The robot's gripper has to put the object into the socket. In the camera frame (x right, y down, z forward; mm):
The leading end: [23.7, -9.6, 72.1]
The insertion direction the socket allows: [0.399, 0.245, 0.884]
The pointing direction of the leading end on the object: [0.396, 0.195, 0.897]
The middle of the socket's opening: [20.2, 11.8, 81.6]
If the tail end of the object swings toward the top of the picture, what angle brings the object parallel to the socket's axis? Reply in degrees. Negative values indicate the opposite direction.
3
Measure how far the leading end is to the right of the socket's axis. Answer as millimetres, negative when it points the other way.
9.2
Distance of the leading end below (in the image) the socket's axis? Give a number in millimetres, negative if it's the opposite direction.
-18.0
